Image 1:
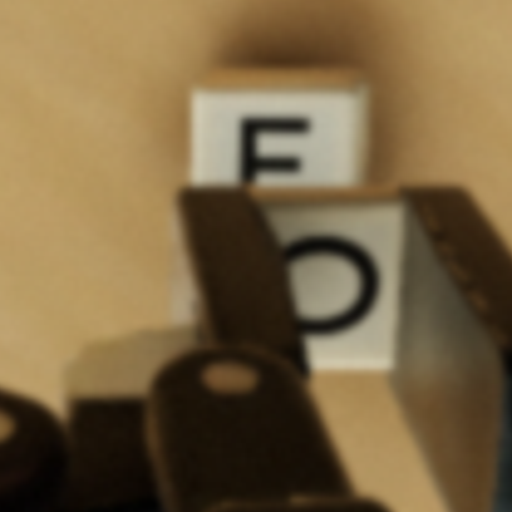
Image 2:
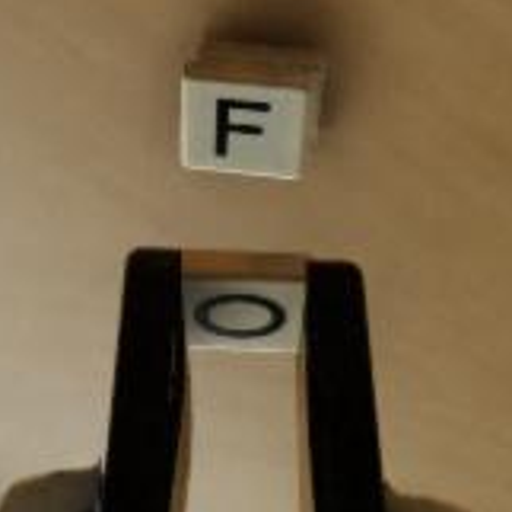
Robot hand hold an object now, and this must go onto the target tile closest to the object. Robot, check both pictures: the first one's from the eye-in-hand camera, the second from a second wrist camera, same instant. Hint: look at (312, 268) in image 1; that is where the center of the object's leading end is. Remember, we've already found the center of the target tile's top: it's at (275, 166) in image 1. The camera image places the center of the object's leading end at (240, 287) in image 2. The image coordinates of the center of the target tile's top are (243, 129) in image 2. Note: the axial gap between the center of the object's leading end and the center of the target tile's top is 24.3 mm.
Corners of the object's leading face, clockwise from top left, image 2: (167, 243), (319, 250), (307, 327), (169, 321)
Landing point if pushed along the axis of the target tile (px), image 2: (255, 156)
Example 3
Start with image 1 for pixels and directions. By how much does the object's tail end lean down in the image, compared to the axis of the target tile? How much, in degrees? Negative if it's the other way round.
9
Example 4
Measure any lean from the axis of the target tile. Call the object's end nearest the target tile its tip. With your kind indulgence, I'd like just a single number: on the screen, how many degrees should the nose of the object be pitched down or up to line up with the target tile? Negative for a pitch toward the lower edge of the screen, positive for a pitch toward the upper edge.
-9°
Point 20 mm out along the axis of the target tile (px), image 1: (290, 209)
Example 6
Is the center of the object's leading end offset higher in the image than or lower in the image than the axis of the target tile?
Lower
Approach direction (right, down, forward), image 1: [0.07, -0.18, 0.98]
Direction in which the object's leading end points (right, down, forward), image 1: [-0.02, -0.33, 0.94]
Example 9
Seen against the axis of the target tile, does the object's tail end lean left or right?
Right
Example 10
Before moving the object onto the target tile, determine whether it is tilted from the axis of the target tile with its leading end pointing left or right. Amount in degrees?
Left, 5 degrees
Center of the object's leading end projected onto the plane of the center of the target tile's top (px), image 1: (291, 209)
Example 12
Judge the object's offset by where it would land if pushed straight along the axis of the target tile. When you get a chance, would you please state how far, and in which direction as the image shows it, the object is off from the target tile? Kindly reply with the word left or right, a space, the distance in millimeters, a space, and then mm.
right 2.0 mm
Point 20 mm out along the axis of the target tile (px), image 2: (229, 233)
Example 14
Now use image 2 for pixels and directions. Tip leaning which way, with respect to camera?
Toward the camera.
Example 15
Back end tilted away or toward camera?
away
